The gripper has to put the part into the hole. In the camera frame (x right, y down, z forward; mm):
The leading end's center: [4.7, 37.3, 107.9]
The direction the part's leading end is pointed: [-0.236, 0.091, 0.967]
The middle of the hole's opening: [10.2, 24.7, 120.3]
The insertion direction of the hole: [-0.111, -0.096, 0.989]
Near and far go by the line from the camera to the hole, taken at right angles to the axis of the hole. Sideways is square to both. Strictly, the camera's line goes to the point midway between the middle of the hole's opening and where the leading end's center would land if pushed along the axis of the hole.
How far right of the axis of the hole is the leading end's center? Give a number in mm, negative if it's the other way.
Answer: -11
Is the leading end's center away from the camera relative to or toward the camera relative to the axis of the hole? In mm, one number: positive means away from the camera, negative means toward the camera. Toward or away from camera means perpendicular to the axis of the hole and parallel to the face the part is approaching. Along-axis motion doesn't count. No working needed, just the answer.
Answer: 7
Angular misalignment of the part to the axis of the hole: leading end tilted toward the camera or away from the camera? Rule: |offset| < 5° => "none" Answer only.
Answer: away
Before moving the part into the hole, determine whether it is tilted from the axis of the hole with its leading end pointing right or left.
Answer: left
